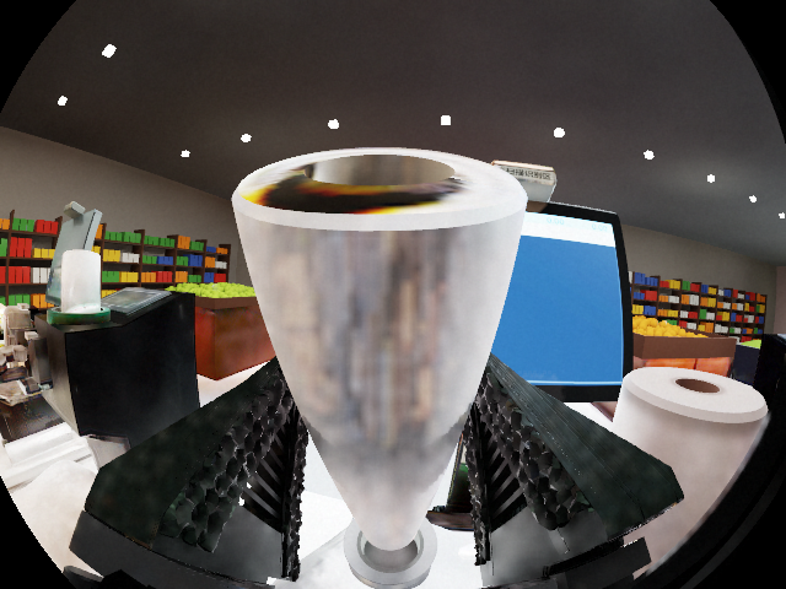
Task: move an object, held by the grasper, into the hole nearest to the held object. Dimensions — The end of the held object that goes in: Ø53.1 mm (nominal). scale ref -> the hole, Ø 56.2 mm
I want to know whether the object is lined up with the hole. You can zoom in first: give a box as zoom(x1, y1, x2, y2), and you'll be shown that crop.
zoom(250, 339, 500, 589)
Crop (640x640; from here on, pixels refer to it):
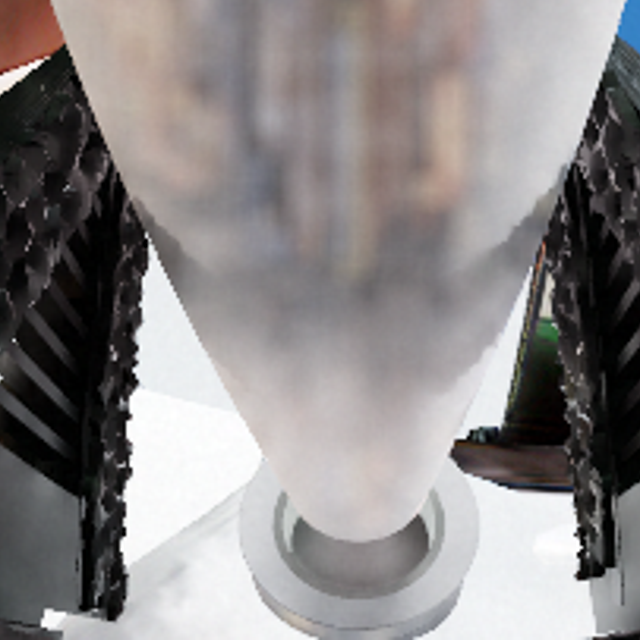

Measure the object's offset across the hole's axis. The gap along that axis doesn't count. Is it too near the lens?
No

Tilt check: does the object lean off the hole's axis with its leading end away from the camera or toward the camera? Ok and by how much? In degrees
away, 9 deg

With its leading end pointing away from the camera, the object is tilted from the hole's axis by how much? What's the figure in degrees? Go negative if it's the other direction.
9

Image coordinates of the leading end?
(357, 477)

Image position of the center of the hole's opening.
(358, 523)

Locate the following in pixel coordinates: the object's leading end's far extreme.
(354, 414)

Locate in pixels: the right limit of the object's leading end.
(429, 472)

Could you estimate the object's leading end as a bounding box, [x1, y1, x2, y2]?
[287, 414, 429, 541]

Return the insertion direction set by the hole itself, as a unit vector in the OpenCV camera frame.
[0.01, 0.90, 0.44]

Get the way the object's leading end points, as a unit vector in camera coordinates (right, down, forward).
[0.00, 0.81, 0.58]

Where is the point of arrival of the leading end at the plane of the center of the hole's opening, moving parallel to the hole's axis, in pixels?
(358, 482)
